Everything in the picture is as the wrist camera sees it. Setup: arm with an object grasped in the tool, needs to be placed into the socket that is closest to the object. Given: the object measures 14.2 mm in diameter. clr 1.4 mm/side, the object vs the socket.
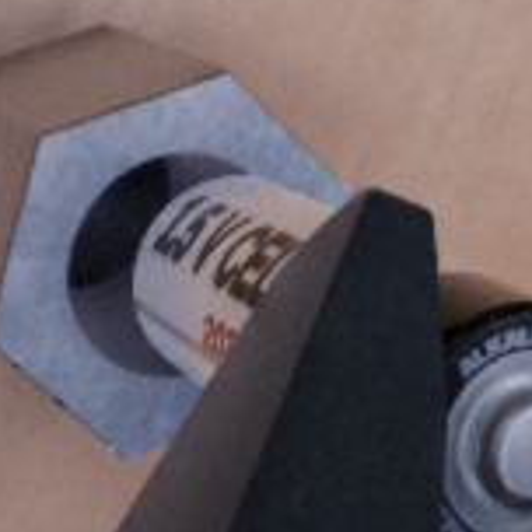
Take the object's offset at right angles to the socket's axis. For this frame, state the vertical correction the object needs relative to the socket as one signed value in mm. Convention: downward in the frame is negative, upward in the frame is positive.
-1.0 mm

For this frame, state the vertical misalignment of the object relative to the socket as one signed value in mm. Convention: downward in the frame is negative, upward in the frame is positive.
+1.0 mm

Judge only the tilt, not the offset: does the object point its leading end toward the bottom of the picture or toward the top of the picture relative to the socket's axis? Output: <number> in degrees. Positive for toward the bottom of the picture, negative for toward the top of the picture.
+2

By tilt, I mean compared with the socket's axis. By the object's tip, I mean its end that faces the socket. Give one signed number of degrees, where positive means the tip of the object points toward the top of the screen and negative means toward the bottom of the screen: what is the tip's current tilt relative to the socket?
-2

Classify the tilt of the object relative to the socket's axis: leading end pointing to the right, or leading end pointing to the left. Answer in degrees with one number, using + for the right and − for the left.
+1

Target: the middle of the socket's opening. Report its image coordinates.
[179, 264]

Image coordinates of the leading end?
[227, 273]

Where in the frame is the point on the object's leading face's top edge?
[226, 174]

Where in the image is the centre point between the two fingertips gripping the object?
[491, 315]

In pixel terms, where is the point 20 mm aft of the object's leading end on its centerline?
[325, 329]

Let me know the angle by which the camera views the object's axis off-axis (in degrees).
21°

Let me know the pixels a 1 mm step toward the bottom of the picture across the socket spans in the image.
13.2

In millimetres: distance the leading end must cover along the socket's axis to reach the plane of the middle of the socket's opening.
8.6 mm

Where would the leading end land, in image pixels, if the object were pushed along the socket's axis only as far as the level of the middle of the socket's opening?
[190, 249]

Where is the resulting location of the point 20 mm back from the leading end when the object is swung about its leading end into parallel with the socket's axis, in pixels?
[329, 340]
